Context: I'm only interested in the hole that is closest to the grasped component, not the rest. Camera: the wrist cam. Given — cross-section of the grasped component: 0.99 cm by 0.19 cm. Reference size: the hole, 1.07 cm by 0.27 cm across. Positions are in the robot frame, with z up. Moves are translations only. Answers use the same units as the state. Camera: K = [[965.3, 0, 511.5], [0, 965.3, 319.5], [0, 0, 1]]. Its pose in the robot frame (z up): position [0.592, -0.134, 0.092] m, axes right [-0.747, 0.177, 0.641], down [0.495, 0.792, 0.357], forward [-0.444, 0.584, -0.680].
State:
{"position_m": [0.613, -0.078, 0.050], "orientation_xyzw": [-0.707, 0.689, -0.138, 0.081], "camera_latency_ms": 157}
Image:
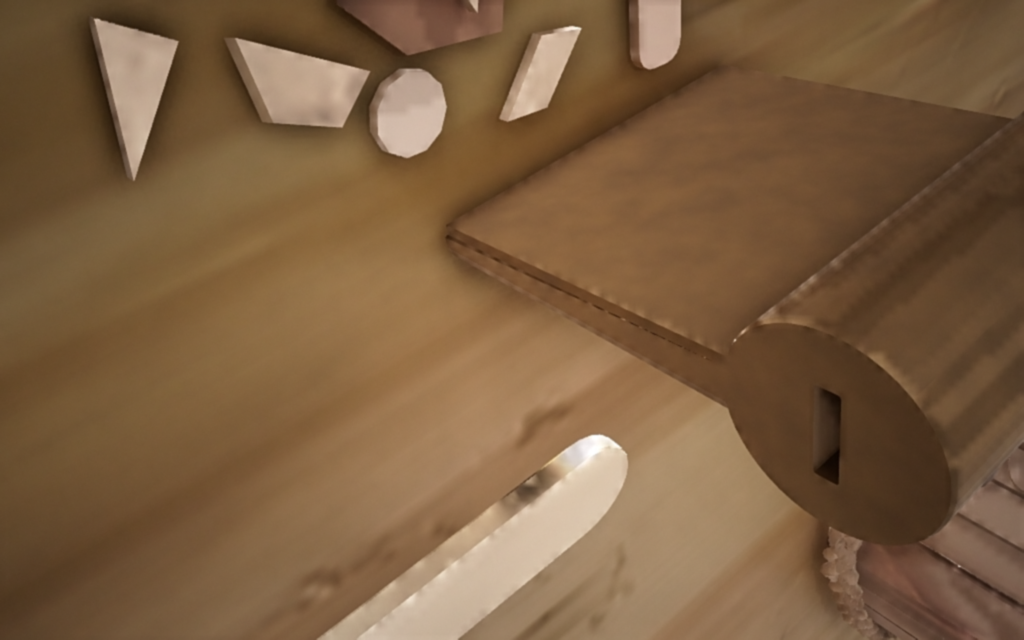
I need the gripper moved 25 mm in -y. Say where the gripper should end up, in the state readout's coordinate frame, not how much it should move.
[0.613, -0.103, 0.050]

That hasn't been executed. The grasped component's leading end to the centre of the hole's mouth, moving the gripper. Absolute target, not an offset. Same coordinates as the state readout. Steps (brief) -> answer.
Now at [0.613, -0.078, 0.050]
Move by [-0.018, 0.007, 0.007]
x: 0.613 - 0.018 = 0.595
y: -0.078 + 0.007 = -0.071
z: 0.050 + 0.007 = 0.057
=> [0.595, -0.071, 0.057]
